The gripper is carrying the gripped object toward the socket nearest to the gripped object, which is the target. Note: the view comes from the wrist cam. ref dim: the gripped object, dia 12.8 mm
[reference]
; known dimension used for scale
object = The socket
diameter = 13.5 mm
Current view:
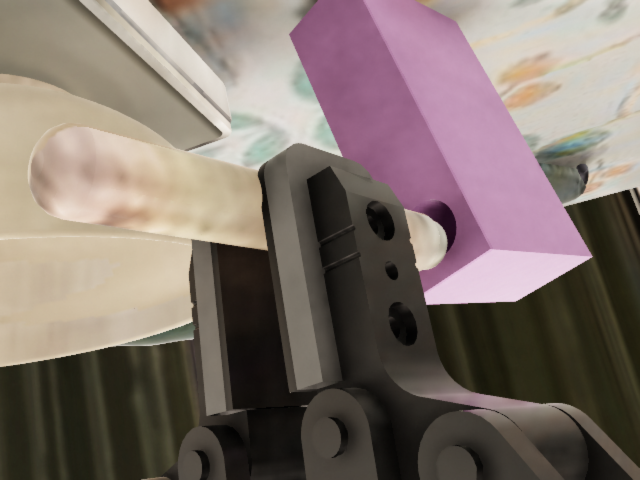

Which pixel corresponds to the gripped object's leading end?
[428, 245]
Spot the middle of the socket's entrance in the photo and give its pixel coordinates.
[430, 229]
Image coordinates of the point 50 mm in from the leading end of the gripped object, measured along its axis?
[256, 209]
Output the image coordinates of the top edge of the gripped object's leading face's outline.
[432, 220]
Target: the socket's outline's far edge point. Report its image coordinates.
[406, 227]
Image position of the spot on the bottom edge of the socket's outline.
[427, 259]
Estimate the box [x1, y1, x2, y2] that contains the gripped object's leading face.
[408, 220, 450, 270]
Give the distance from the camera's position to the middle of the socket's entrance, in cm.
15.0 cm
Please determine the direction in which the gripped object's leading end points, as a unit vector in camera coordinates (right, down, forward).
[0.69, 0.12, 0.72]
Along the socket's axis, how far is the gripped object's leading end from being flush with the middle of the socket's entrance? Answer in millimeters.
2.2 mm
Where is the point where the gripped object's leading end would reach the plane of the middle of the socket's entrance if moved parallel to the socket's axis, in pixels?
[434, 245]
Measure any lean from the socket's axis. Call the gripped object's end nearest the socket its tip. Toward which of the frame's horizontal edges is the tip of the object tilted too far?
Toward the bottom edge
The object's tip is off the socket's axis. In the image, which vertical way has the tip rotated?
Down
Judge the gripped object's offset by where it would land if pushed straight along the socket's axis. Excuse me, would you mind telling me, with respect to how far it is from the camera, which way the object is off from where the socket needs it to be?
Too near the camera
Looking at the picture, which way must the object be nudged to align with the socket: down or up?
Up
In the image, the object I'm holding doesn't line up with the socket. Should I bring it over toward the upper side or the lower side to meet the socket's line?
upper
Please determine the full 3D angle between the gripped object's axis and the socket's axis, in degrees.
4°
